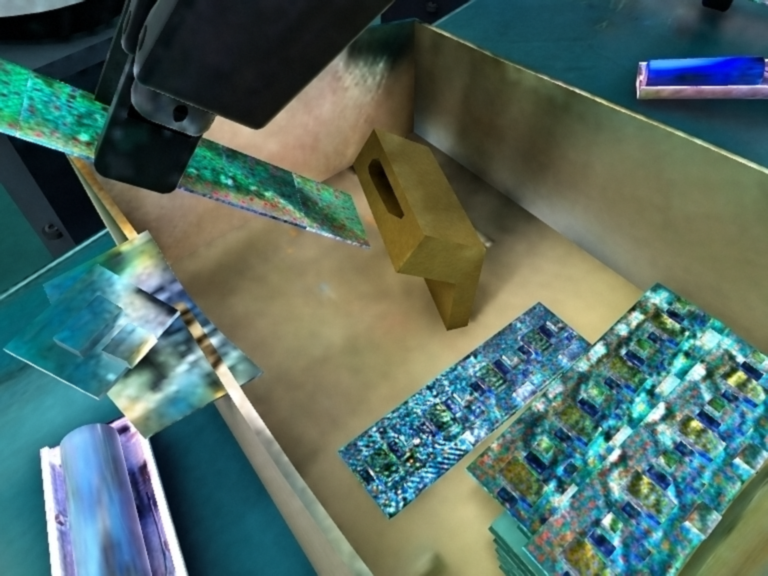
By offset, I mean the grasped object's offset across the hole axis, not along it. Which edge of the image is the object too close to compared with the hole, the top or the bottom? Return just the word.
bottom

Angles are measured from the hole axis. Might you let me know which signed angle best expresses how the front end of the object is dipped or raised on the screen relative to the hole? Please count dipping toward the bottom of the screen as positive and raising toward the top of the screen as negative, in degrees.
+5°

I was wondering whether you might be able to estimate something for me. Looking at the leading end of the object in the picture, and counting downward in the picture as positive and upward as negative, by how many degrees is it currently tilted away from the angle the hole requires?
+5°

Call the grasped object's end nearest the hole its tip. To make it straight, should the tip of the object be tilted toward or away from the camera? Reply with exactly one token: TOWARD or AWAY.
TOWARD

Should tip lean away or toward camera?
toward

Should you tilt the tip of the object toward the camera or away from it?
toward

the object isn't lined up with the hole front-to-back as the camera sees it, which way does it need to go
forward, toward the camera

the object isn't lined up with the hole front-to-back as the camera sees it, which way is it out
back, away from the camera
